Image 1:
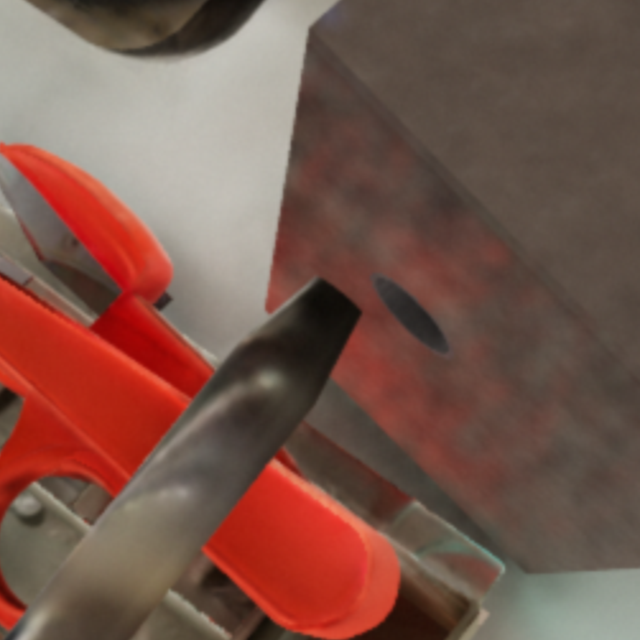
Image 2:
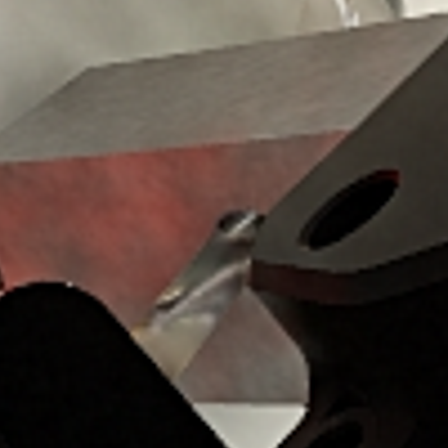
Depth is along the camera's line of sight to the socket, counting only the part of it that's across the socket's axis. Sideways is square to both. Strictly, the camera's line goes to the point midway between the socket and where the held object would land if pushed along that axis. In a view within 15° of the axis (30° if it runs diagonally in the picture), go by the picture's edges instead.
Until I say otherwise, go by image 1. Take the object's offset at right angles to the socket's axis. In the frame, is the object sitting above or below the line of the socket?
Above

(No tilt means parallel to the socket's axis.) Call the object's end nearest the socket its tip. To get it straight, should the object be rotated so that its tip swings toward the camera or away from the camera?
Away from the camera

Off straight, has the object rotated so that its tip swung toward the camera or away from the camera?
Toward the camera

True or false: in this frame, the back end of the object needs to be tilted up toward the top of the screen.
True

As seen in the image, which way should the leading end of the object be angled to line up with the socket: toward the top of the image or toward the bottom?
bottom

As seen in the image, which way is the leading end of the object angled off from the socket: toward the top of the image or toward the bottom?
top

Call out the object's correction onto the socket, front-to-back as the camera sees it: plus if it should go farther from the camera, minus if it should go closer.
+7.2 mm
